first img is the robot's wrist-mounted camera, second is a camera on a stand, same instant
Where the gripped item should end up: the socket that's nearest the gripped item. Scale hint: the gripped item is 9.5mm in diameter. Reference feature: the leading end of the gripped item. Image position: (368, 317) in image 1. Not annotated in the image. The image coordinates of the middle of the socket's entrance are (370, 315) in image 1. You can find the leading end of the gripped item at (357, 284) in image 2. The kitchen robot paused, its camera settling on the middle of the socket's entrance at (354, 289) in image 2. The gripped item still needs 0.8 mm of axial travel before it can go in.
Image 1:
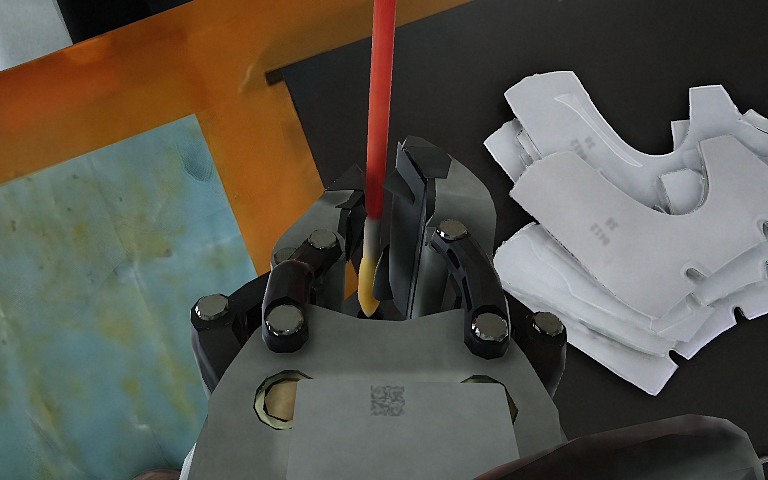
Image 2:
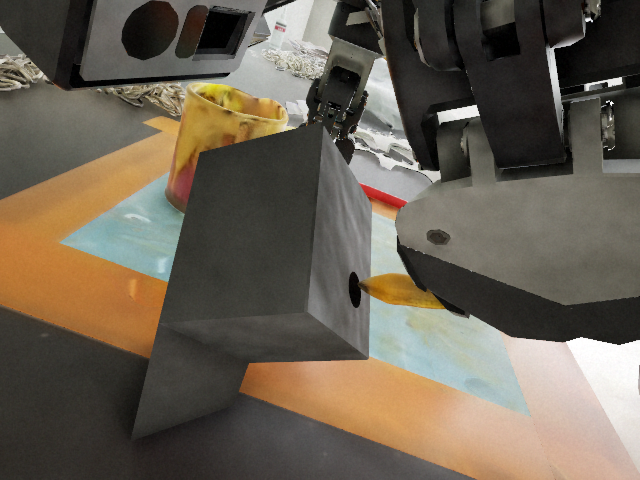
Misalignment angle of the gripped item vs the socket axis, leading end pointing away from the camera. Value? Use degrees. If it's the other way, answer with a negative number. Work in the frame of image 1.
-7
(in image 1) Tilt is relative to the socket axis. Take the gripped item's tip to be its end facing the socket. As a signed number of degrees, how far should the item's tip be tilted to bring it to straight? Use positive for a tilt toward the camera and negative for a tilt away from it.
-7°
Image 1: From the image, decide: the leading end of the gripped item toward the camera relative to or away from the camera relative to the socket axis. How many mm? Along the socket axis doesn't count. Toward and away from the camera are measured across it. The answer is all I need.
toward, 1 mm
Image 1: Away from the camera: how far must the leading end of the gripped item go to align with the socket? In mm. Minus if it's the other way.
1
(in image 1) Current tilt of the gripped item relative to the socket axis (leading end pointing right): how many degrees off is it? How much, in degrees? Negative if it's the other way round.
-12
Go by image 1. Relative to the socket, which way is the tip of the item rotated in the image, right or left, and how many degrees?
Left, 12 degrees
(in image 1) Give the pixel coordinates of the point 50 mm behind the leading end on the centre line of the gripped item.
(374, 213)
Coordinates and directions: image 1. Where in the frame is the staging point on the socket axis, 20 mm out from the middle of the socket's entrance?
(363, 282)
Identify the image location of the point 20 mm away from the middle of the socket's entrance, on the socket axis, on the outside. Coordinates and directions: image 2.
(418, 284)
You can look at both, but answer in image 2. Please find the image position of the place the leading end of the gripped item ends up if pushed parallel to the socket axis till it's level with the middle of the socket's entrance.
(354, 284)
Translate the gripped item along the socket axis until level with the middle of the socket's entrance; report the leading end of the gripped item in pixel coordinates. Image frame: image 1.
(368, 318)
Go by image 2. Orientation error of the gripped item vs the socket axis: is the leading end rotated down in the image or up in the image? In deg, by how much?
up, 12°
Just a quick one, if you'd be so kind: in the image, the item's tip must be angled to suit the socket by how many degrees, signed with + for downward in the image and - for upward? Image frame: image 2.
+12°
